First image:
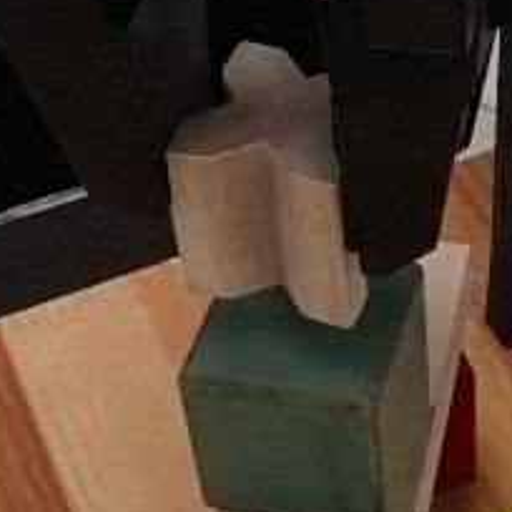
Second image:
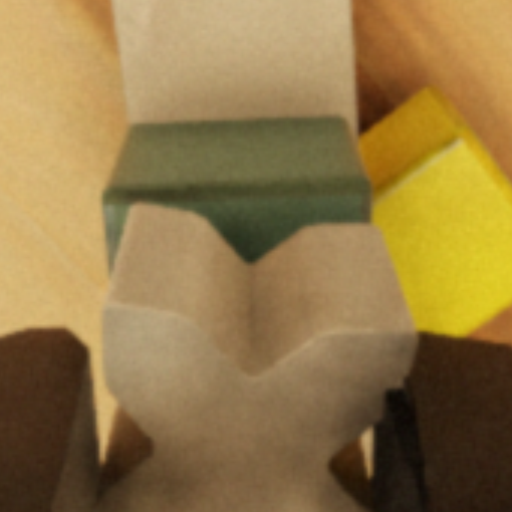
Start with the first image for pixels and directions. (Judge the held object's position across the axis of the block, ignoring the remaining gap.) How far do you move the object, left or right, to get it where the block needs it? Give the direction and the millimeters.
1.2 mm left

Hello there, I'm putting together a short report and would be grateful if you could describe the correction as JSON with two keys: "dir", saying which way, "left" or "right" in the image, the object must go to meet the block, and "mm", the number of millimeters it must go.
{"dir": "left", "mm": 1.2}

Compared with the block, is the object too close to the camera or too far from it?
Too far

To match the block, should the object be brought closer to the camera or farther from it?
Closer

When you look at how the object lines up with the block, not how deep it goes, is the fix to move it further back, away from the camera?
No

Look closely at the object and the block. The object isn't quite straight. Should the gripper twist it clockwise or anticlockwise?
anticlockwise

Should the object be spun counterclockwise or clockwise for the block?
Counterclockwise

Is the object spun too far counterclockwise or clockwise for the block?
Clockwise

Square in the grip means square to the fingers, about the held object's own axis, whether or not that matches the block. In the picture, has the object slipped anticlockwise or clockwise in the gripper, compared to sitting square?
clockwise

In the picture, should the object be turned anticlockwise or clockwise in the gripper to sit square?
anticlockwise

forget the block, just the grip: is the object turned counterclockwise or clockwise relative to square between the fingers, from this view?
clockwise
